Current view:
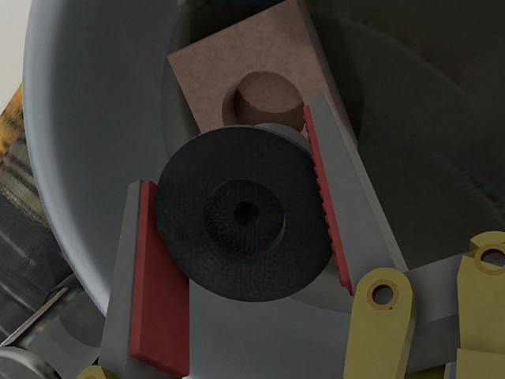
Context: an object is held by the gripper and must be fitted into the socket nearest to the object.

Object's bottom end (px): (271, 172)
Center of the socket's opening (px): (262, 114)
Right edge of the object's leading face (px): (321, 175)
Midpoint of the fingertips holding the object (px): (238, 162)
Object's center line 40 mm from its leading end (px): (247, 213)
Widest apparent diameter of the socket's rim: 86 px
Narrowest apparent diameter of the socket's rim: 82 px
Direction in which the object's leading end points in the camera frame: [0.21, -0.33, 0.92]
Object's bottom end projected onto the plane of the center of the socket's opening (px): (298, 127)

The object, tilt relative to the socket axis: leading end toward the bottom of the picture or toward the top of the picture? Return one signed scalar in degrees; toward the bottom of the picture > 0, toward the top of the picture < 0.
0

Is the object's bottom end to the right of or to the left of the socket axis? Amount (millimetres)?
Right, 18.0 mm

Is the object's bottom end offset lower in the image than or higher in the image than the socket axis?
Lower
